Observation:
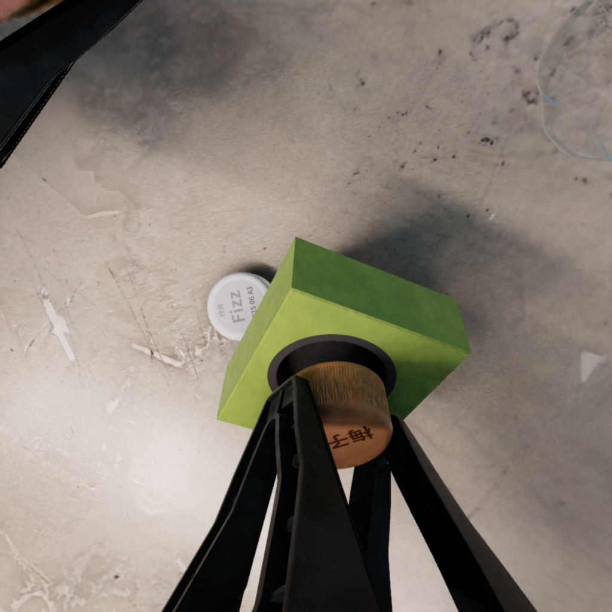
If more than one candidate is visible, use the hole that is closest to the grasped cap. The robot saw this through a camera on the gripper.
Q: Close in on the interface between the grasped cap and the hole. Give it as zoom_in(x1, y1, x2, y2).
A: zoom_in(220, 310, 460, 550)
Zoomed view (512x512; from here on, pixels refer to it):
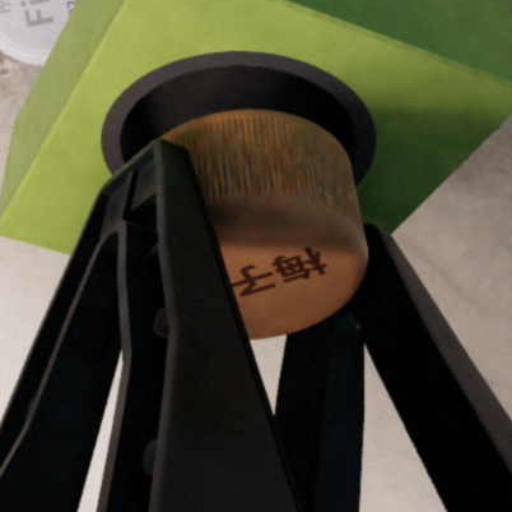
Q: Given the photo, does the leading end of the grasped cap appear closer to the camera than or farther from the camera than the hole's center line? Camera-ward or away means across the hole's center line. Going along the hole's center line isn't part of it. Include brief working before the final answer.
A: Leading end at (240, 184), hole at (237, 147)
Gap along the axis ≈ 5.9 mm
Pushed straight in, it lands at (240, 150)
Its miss has a component of 2.8 px farther from the camera
Scale that way ≈ 4.62 px/mm
Offset = 2.8 / 4.62 = 0.6 mm
Answer: farther
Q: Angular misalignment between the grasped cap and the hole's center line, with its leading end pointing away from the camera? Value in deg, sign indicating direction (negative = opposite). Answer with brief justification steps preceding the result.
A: If it were straight, the grasped cap would be seen about 52° from end-on
It's seen about 51° from end-on
Its rear end leans 52 - 51 = 1° closer to the camera, so its leading end points farther from the camera
Answer: 1
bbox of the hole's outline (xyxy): [120, 65, 357, 218]
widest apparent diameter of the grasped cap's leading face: 222 px
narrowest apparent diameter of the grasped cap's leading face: 143 px
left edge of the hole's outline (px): (120, 148)
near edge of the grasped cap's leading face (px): (239, 108)
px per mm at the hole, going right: 7.2
